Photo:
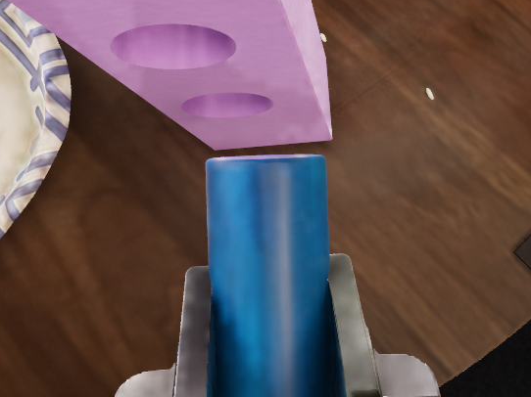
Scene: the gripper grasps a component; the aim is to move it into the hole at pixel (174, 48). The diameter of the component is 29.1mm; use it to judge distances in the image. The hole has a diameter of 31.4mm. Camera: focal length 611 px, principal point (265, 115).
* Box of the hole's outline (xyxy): [110, 23, 236, 69]
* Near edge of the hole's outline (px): (168, 23)
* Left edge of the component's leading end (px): (205, 158)
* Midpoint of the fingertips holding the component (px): (268, 282)
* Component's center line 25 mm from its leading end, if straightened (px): (271, 262)
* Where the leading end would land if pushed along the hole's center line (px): (260, 46)
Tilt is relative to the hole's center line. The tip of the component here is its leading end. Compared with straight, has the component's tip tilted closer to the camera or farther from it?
Closer to the camera.
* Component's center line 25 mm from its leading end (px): (269, 260)
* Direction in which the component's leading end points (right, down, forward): [-0.03, -1.00, 0.03]
